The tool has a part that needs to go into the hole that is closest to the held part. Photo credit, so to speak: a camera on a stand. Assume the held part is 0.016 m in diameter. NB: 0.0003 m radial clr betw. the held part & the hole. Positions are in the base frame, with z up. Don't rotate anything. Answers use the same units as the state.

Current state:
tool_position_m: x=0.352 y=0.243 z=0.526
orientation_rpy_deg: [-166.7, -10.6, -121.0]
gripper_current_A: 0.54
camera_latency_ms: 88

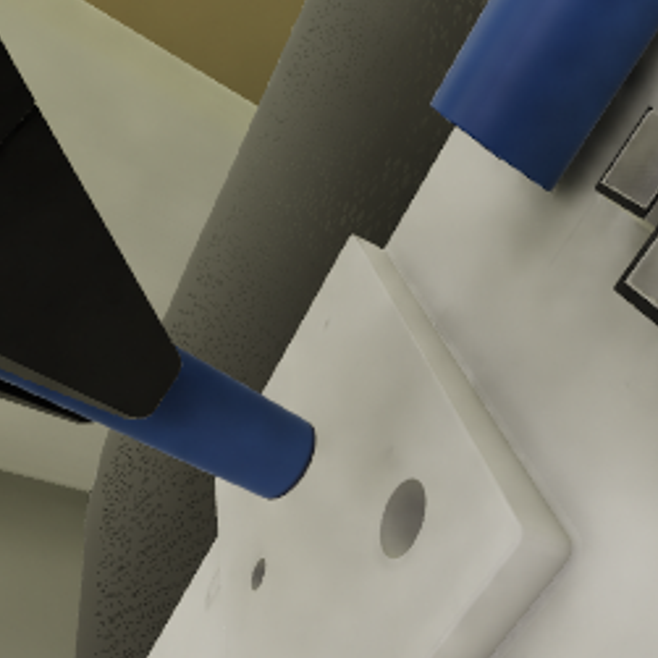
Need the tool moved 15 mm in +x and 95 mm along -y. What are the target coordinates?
x=0.367 y=0.148 z=0.526
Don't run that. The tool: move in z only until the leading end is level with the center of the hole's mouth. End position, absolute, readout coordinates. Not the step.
x=0.352 y=0.243 z=0.499
